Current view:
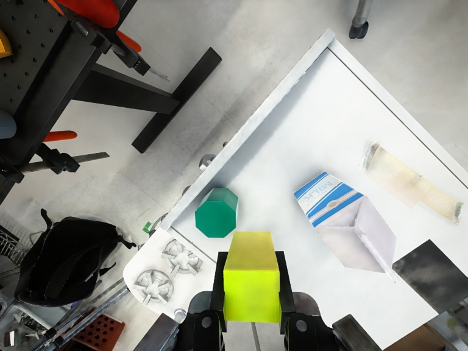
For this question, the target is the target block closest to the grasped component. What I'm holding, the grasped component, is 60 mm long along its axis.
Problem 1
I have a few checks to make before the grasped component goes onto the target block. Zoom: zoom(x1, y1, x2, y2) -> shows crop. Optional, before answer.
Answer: zoom(150, 140, 350, 340)
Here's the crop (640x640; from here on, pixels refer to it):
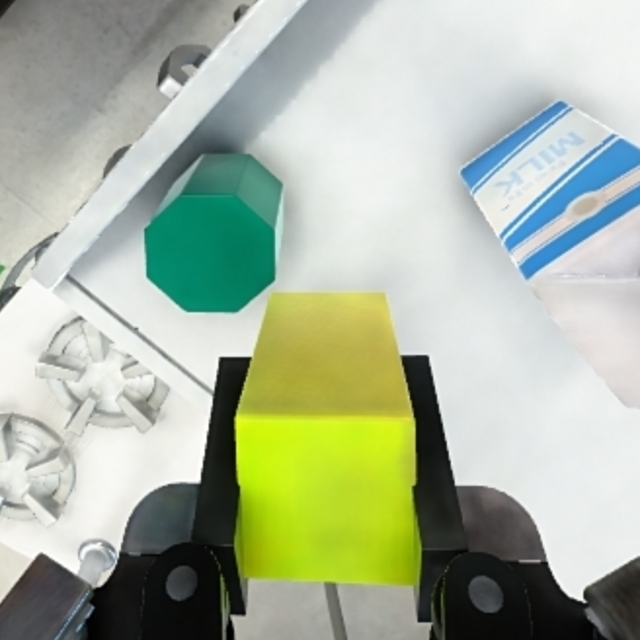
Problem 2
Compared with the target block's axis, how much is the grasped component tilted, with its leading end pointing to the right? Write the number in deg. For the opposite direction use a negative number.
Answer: 2
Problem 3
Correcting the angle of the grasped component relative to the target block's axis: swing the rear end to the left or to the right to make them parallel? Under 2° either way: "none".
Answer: Right
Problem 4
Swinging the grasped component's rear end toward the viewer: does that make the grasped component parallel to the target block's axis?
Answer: No
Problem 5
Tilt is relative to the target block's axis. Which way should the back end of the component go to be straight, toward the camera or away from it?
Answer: Away from the camera, by 9°.
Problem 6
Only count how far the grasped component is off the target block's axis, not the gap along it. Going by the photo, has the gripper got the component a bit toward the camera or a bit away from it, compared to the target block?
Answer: A bit away from the camera, 9.0 mm.
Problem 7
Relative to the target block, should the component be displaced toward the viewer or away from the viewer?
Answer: Toward the viewer
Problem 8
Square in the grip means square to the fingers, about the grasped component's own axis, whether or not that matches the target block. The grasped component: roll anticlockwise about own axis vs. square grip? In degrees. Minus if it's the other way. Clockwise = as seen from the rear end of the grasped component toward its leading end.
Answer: -1
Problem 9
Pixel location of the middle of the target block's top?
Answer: [210, 257]
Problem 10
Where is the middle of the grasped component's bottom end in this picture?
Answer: [329, 345]
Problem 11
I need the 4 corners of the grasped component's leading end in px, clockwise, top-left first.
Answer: [269, 290], [386, 290], [388, 400], [273, 398]
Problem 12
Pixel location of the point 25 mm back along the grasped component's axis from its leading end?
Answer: [328, 394]
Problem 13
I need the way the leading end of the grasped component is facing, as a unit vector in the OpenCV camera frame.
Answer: [0.10, -0.08, 0.99]
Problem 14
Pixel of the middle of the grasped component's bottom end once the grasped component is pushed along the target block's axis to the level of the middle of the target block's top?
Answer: [328, 306]
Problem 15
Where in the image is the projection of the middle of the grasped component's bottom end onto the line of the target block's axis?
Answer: [197, 290]
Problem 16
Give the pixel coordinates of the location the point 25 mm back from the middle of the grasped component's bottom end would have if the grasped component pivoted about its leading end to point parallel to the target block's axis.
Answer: [330, 411]
